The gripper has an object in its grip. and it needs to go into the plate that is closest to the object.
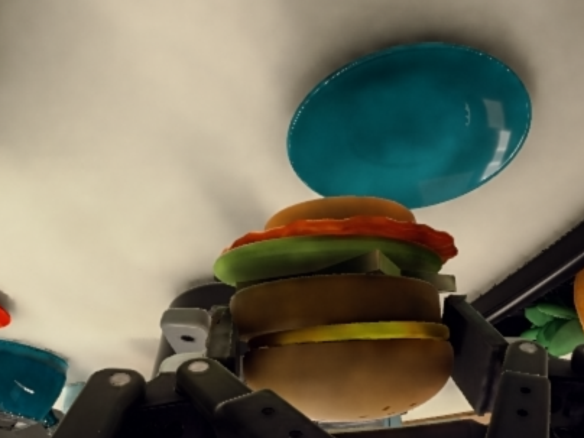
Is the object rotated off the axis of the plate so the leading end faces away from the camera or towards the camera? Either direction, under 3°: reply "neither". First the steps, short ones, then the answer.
If it were straight, the object would be seen about 59° from end-on
It's seen about 71° from end-on
Its rear end leans 71 - 59 = 12° away from the camera, so its leading end points towards the camera
Answer: towards
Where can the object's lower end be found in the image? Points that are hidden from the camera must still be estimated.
(339, 220)
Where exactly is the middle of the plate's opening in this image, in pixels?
(412, 143)
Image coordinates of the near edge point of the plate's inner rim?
(403, 54)
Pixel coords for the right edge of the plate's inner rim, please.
(524, 126)
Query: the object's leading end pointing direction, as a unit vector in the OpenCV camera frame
[0.00, -0.95, 0.32]
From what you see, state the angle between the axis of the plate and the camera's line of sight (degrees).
52°
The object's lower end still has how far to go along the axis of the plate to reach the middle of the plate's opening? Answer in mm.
35.3 mm
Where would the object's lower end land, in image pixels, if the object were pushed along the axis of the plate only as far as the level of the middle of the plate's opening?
(331, 140)
